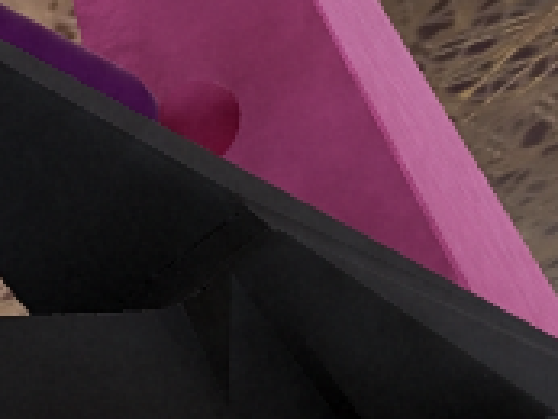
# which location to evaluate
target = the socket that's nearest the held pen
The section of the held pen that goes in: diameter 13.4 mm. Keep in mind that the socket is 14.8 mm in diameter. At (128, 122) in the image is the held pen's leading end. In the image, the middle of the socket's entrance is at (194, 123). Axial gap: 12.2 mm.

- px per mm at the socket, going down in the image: 6.6
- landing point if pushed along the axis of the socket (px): (180, 152)
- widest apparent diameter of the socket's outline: 97 px
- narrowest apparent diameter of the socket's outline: 80 px
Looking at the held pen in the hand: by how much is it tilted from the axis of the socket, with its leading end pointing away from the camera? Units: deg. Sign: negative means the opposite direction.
-3.9
